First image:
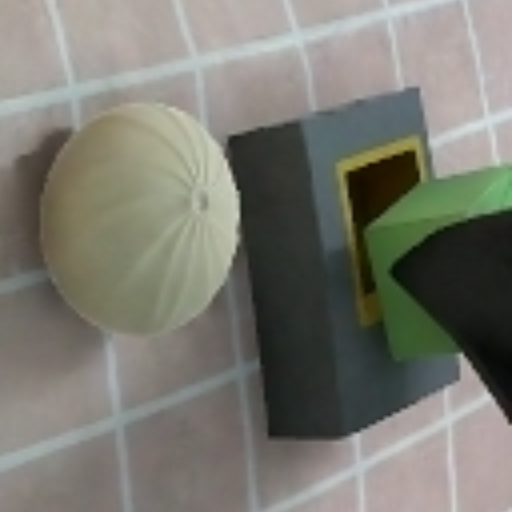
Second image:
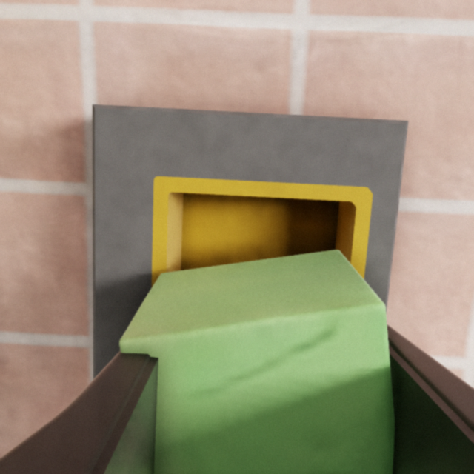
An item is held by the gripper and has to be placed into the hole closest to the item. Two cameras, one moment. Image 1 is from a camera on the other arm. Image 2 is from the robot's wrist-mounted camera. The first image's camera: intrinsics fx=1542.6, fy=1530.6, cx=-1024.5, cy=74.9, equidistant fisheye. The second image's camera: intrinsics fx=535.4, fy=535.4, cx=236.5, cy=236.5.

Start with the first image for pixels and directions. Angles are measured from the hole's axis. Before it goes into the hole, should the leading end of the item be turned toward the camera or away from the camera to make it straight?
away
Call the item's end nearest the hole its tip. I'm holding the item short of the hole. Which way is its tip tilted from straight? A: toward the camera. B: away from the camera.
A
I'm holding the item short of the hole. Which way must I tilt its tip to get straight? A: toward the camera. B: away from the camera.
B
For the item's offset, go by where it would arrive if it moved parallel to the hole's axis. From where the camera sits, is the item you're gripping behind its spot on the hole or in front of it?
Behind
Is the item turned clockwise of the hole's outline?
No.
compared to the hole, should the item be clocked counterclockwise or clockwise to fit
clockwise
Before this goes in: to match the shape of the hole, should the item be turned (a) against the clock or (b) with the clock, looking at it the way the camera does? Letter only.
b
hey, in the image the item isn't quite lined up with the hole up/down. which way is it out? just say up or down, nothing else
down
